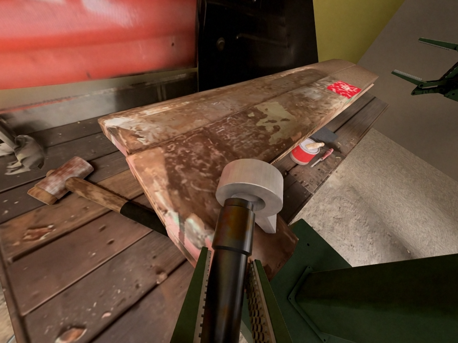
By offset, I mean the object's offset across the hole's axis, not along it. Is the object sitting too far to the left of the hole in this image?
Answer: Yes

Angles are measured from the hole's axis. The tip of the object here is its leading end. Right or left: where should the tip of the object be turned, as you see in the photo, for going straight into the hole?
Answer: right

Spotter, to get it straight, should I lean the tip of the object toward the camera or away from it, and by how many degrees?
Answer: Away from the camera, 3°
